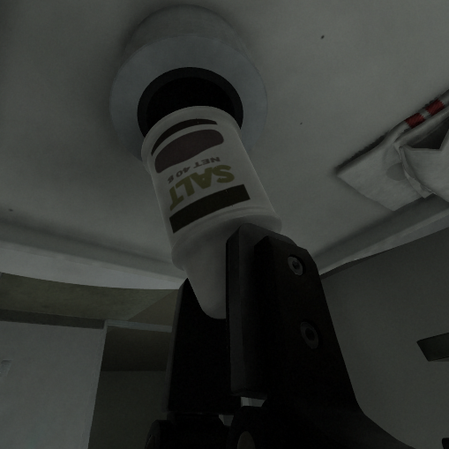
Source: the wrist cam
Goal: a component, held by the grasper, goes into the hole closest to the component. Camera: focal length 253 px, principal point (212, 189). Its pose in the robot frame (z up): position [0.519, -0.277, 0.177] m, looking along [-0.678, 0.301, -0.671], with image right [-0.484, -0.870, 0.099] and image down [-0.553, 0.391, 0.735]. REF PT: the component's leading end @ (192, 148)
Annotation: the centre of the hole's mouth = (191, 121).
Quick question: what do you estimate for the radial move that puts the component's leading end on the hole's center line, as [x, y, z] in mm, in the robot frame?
[-3.2, 1.3, 0.0]
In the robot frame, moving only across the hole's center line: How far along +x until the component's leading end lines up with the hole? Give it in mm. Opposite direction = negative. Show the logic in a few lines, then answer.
Move right ≈ 0.4 mm, along [-0.48, -0.88, 0.00]
Move to the far side ≈ 3.4 mm, along [-0.88, 0.48, 0.00]
x: 0.4 × -0.48 + 3.4 × -0.88 = -3.2 mm
Final answer: -3.2
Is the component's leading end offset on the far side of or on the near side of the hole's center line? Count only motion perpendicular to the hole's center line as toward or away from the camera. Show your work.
Leading end at (192, 148), hole at (191, 121)
Gap along the axis ≈ 28.3 mm
Pushed straight in, it lands at (190, 115)
Its miss has a component of 5.7 px to the near side
Scale that way ≈ 1.65 px/mm
Offset = 5.7 / 1.65 = 3.5 mm
Final answer: Near side
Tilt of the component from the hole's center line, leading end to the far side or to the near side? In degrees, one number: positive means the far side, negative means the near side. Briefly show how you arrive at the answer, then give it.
Leading end at (192, 148)
30 mm back along its center line: (212, 201)
If it were straight, that would be at (196, 198)
The difference has a component of 5.5 px to the far side
At about 1.68 px/mm, that's 5.5 / 1.68 = 3.3 mm
Its tail end leans asin(3.3 / 30) = 6° that way, so its leading end points to the near side
Final answer: -6
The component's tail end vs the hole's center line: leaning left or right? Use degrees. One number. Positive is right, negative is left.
12
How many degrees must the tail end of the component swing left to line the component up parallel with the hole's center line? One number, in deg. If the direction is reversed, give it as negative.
12
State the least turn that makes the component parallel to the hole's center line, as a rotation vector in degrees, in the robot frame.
[-7, 11, 0]
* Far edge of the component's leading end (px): (194, 180)
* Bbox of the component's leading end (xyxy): [141, 105, 239, 181]
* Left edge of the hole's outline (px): (147, 123)
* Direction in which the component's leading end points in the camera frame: [-0.30, -0.77, 0.56]
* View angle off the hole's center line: 32°
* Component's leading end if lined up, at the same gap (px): (194, 154)
